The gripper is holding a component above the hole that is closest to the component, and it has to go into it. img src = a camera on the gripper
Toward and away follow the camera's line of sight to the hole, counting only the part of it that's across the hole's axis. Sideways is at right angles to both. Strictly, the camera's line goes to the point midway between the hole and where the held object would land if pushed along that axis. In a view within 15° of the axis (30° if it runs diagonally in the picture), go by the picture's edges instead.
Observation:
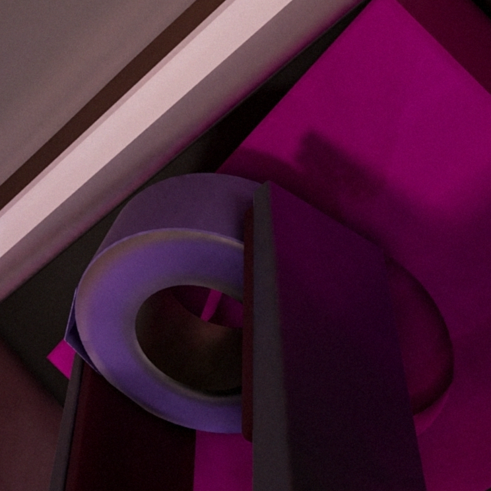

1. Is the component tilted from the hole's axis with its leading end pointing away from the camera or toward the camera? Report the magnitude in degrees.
3° toward
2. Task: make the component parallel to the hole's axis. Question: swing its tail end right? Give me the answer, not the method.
No
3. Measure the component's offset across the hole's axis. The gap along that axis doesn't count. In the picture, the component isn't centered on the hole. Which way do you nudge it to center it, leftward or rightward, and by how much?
Rightward, 22.1 mm
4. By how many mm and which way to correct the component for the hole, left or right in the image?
22.1 mm right
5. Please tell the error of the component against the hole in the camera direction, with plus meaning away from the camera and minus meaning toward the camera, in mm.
-4.1 mm
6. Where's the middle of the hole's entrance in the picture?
x=315, y=347
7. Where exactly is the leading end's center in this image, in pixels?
x=216, y=278
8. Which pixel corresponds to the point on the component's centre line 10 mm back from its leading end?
x=202, y=313
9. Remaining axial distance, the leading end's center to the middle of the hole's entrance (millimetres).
7.6 mm
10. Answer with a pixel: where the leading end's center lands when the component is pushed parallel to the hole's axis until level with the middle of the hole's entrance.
x=233, y=260
